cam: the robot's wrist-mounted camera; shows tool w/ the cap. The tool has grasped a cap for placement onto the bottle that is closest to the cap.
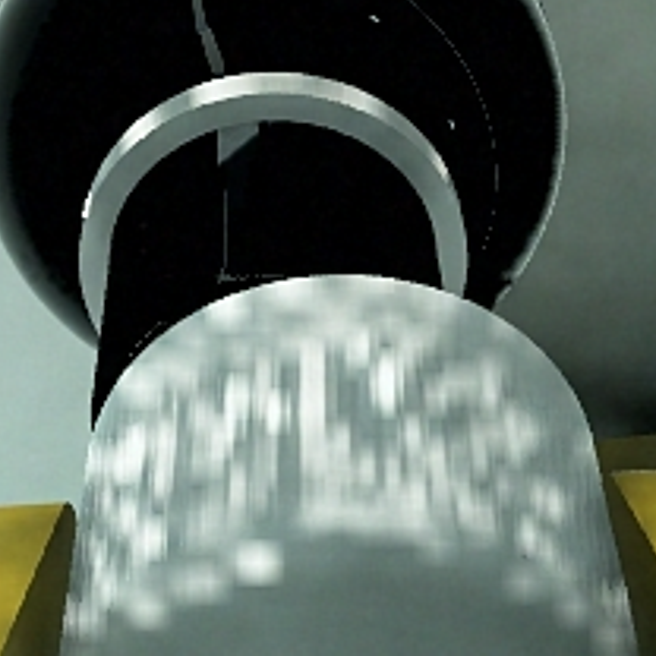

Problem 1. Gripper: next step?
Move the cap 3.5 mm to the left and 5.9 mm away from the viewer. Then push it straight on.
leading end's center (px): [340, 485]
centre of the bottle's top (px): [277, 419]
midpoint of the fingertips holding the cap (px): [341, 568]
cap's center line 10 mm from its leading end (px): [345, 618]
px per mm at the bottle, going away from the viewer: 13.2
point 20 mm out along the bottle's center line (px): [283, 649]
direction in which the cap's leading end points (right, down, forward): [0.01, -0.44, 0.90]
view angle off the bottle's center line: 36°
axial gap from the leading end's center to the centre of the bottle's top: 14.1 mm
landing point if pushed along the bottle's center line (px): [329, 337]
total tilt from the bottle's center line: 2°
